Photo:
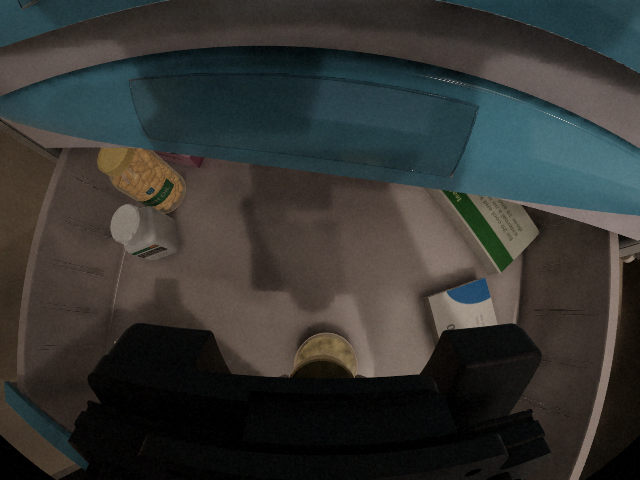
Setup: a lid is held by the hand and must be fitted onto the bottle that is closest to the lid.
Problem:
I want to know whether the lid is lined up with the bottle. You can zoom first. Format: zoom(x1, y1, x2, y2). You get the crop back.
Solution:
zoom(290, 330, 390, 430)
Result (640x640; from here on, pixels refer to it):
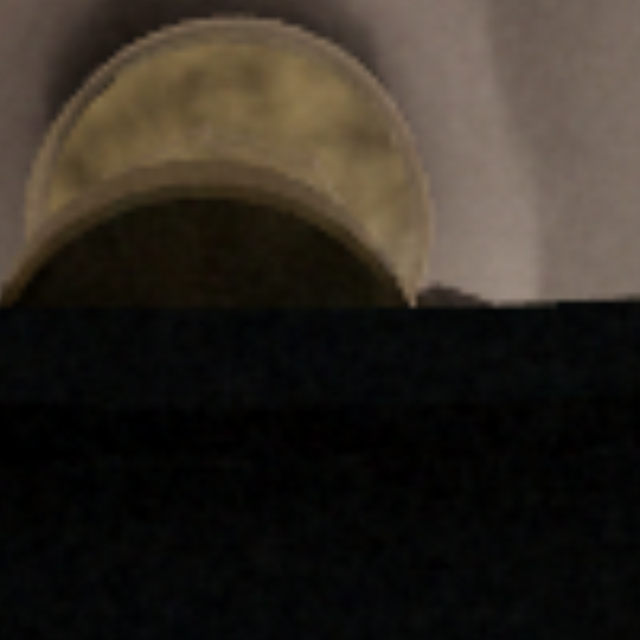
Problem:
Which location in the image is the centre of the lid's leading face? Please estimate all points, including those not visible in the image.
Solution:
(201, 359)
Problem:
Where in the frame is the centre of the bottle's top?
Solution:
(219, 276)
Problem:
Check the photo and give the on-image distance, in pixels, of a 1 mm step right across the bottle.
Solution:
9.6
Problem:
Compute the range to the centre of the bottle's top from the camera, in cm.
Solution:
20.7 cm
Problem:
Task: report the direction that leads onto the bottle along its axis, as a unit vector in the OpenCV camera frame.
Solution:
[0.06, 0.21, 0.98]
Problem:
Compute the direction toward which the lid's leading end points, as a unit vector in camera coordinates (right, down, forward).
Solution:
[-0.01, 0.16, 0.99]
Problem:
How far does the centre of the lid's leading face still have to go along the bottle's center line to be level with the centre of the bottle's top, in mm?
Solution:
Can't tell exactly when looking along the axis: probably 18 to 40 mm. A side view would settle it.
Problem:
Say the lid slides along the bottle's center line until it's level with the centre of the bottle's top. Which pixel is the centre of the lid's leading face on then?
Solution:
(218, 272)
